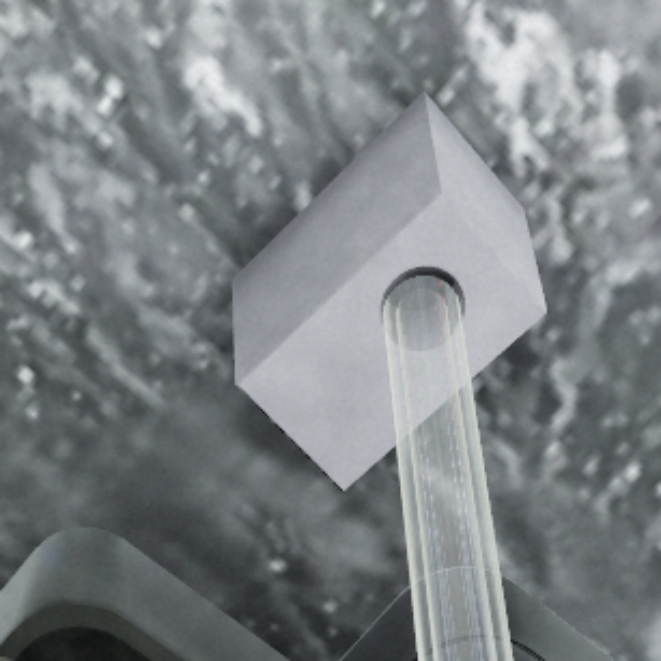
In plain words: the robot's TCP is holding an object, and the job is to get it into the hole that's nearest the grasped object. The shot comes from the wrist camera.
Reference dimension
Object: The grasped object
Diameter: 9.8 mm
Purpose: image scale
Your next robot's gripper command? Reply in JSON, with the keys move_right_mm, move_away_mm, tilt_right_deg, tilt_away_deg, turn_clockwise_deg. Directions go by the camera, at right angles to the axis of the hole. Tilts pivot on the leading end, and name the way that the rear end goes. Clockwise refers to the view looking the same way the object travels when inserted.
{"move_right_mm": 0.3, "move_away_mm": 4.3, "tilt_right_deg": 1, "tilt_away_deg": -1, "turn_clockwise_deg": 0}
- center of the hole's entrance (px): (422, 309)
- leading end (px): (421, 314)
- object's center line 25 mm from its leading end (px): (433, 411)
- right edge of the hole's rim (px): (465, 299)
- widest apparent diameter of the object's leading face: 80 px
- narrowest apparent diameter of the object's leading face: 73 px
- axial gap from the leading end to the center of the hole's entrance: 10 mm
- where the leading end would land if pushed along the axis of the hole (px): (415, 277)
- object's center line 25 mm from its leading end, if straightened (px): (435, 408)
